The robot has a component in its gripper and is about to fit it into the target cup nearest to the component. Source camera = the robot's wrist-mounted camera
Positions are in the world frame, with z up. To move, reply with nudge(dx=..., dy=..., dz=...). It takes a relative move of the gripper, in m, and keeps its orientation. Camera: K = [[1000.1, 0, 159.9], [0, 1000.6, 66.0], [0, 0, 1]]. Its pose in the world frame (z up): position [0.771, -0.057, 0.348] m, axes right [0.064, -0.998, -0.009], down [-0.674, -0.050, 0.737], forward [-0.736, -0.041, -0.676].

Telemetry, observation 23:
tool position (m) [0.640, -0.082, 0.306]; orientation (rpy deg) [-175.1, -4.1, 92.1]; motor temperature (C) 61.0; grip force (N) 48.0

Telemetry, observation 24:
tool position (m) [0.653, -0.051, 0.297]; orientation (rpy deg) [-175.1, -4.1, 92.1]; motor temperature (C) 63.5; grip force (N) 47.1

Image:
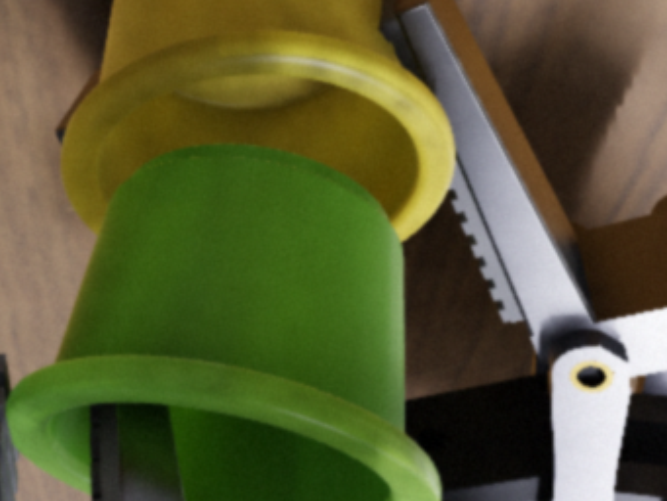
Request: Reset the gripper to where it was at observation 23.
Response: nudge(dx=-0.013, dy=-0.031, dz=0.009)
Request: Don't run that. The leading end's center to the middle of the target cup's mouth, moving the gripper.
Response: nudge(dx=0.000, dy=0.000, dz=-0.006)
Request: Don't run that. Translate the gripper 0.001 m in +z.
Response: nudge(dx=0.000, dy=0.000, dz=0.001)
